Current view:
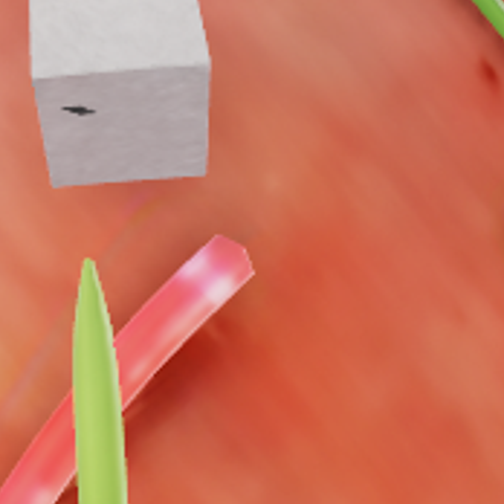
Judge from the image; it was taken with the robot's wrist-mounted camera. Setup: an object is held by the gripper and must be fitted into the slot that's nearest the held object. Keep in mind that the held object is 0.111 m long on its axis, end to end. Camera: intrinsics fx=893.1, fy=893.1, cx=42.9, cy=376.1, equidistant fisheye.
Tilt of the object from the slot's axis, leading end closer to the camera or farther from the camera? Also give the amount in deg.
0°

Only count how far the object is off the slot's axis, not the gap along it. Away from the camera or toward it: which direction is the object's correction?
Toward the camera.

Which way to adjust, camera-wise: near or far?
Near.

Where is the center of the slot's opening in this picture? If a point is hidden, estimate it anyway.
[80, 110]

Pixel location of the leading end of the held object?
[88, 258]

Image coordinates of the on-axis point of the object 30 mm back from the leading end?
[99, 440]

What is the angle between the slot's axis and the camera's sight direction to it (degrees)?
46°

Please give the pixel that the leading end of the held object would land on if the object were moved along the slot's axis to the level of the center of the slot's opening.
[80, 119]
